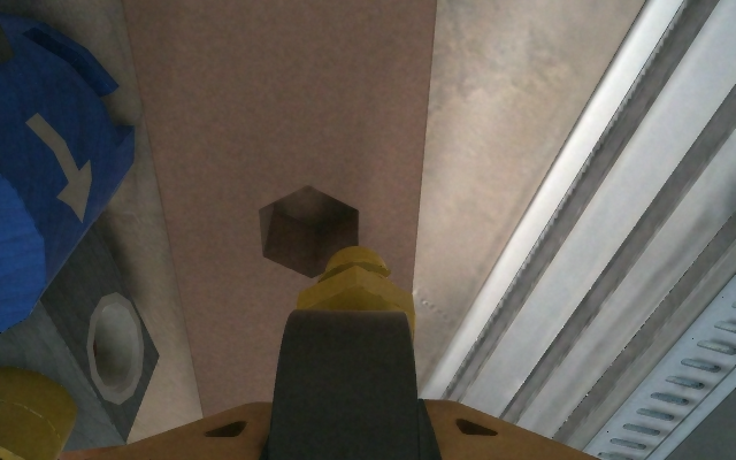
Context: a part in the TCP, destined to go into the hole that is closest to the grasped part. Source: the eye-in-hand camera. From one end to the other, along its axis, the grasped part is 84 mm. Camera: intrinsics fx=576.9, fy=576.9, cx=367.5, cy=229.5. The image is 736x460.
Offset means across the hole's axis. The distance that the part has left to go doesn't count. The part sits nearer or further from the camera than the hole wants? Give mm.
Further, 1.8 mm.
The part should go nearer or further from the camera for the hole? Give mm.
Nearer, 1.8 mm.
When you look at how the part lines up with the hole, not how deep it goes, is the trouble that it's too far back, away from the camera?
Yes
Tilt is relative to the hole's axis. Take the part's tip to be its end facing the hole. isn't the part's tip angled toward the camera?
no
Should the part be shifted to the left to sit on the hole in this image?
Yes
